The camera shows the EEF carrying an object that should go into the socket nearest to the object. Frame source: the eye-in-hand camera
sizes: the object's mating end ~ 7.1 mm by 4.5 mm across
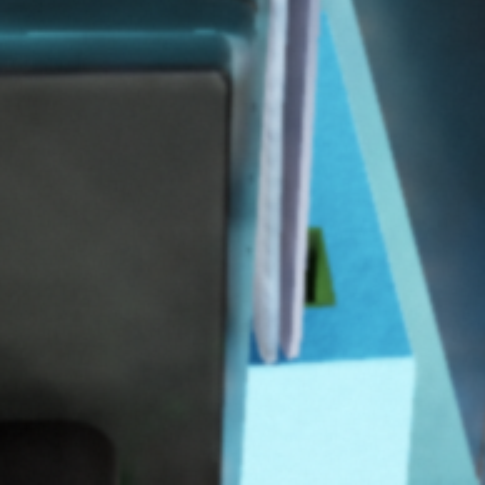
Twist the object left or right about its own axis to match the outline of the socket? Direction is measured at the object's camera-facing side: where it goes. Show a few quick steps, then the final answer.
Across its leading end, its midline runs from [256, 342] to [291, 335]
Matched to the socket, that would run from [256, 340] to [291, 337]
So it's rolled about 9° right
So: left
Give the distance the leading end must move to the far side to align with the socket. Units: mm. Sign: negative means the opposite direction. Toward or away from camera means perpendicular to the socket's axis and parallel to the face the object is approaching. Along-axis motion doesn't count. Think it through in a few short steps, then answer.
Leading end at [273, 338], socket at [296, 266]
Gap along the axis ≈ 0.4 mm
Pushed straight in, it lands at [273, 341]
Its miss has a component of 77.2 px to the near side
Scale that way ≈ 7.76 px/mm
Offset = 77.2 / 7.76 = 9.9 mm
So: +9.9
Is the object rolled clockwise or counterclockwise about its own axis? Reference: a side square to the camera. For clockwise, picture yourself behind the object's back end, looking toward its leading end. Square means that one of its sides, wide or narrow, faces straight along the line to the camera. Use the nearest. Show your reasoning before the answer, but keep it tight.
Across its leading end, its midline runs from [256, 342] to [291, 335]
Square to the camera, that would run from [256, 337] to [291, 340]
So it's rolled about 19° counterclockwise
So: counterclockwise
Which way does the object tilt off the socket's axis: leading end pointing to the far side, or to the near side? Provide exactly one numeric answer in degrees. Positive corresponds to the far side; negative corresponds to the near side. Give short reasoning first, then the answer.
Leading end at [273, 338]
30 mm back along its center line: [282, 138]
If it were straight, that would be at [281, 123]
The difference has a component of 15.0 px to the near side
At about 7.29 px/mm, that's 15.0 / 7.29 = 2.1 mm
Its back end leans asin(2.1 / 30) = 4° that way, so its leading end points to the far side
So: +4
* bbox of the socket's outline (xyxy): [263, 231, 331, 304]
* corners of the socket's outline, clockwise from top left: [263, 234], [318, 231], [331, 301], [273, 304]
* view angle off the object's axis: 35°
